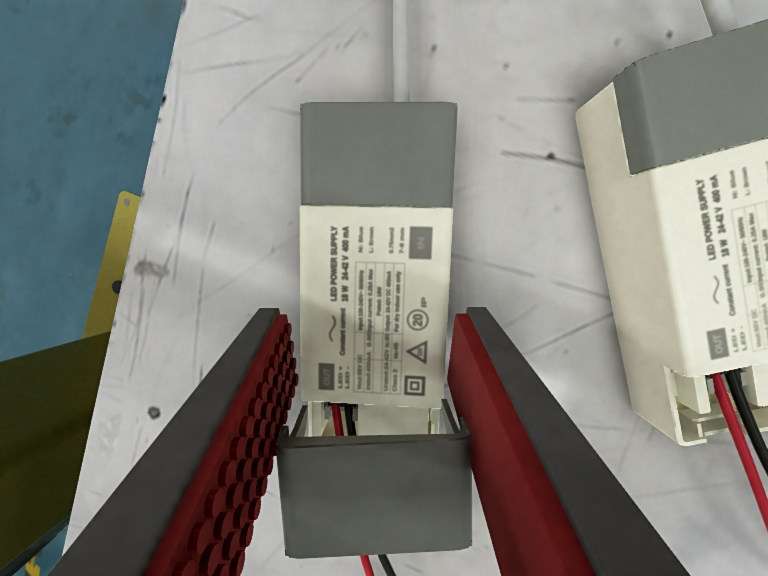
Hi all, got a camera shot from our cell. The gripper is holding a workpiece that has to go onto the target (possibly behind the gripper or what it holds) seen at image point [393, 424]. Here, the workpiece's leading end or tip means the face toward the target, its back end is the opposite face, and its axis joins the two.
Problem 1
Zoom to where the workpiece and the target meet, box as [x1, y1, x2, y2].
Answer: [220, 326, 470, 576]
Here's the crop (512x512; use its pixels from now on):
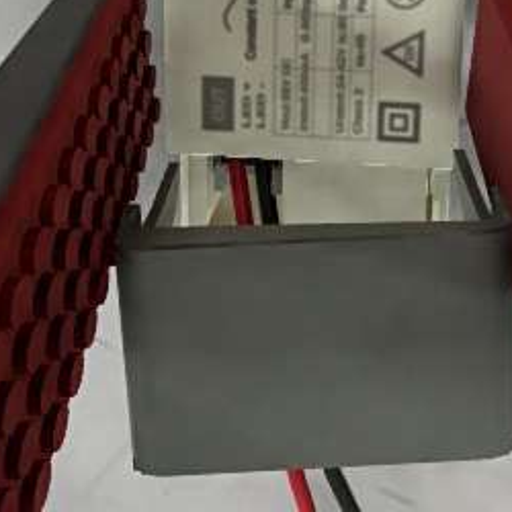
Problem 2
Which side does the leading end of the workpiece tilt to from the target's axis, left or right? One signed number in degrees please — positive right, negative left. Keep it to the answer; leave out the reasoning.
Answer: -5
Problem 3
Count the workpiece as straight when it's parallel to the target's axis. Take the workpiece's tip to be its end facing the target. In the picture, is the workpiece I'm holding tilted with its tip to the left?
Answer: Yes
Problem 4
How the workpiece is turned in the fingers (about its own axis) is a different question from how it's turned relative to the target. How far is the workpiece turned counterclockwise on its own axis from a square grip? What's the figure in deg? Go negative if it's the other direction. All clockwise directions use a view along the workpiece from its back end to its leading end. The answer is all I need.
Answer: 2
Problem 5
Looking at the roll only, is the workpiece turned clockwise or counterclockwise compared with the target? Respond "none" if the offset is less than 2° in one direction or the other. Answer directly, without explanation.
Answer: Counterclockwise
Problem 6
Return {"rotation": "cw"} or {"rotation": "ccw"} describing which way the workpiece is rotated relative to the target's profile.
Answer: {"rotation": "ccw"}
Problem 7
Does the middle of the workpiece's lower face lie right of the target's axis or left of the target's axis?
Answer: Left
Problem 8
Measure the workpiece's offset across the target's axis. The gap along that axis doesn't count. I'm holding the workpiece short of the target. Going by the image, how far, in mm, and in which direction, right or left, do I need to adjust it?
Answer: 4 mm, right
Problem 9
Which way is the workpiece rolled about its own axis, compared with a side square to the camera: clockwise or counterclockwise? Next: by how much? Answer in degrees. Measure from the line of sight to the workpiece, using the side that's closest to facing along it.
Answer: Counterclockwise, 3°
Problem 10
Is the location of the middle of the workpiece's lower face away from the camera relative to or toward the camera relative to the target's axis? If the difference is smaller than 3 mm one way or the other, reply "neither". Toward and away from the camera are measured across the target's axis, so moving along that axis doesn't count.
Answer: neither
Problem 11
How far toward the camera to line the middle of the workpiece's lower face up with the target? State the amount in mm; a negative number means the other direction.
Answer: 0
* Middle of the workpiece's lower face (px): (320, 239)
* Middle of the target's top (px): (354, 201)
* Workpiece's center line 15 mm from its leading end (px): (320, 329)
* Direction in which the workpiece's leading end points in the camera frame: [-0.02, -0.13, 0.99]
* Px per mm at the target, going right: 7.3
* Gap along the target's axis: 10 mm
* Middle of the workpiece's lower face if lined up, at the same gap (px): (350, 245)
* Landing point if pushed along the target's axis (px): (327, 196)
